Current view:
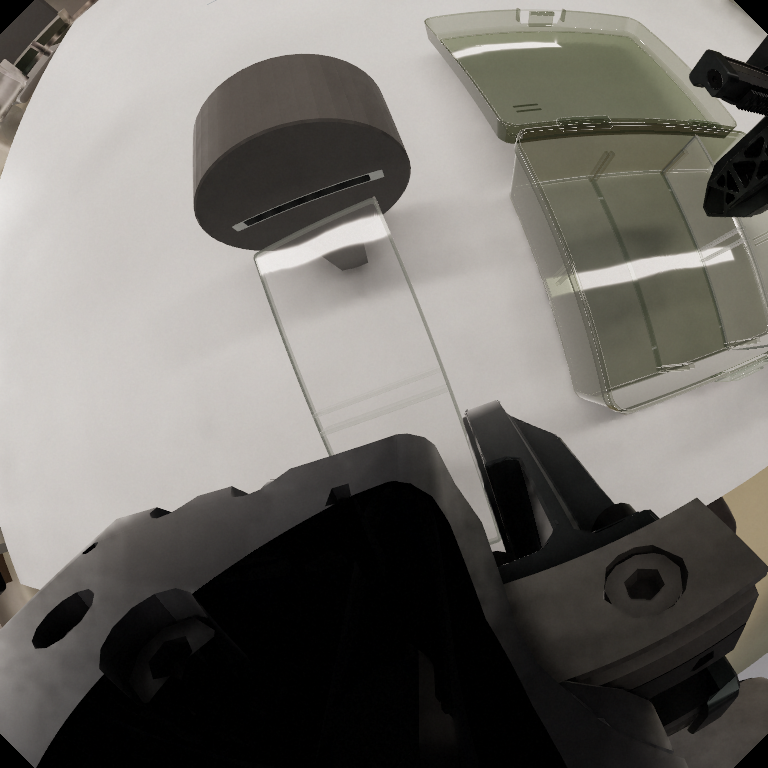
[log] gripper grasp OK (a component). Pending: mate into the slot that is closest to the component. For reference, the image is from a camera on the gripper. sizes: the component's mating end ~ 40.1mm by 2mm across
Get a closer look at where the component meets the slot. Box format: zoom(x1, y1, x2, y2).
zoom(110, 150, 520, 560)
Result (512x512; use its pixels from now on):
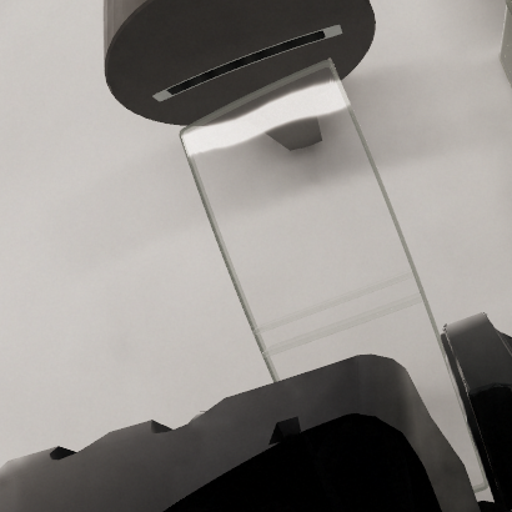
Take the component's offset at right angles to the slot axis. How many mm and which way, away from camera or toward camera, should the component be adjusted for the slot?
1.8 mm away from the camera.
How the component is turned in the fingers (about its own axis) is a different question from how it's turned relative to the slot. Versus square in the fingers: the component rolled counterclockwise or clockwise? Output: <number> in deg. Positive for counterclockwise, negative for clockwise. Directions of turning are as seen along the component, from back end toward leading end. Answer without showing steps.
+1.5
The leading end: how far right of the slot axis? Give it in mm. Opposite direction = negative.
+0.3
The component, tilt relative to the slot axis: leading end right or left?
Left
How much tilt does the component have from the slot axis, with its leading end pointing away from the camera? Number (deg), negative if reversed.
-6.9
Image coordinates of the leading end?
(251, 94)
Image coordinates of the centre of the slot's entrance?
(243, 61)
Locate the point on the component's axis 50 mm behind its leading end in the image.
(329, 295)
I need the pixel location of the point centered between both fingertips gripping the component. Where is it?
(364, 375)
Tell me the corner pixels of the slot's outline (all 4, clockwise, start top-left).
(165, 89), (322, 30), (325, 37), (172, 95)
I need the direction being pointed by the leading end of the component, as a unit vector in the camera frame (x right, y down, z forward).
[-0.36, -0.93, -0.08]
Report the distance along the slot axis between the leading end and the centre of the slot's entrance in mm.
11.1 mm
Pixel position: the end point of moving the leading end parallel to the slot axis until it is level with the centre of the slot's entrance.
(243, 57)
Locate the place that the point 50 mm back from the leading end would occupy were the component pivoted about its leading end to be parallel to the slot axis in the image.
(301, 304)
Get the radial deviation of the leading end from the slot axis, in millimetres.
1.8 mm
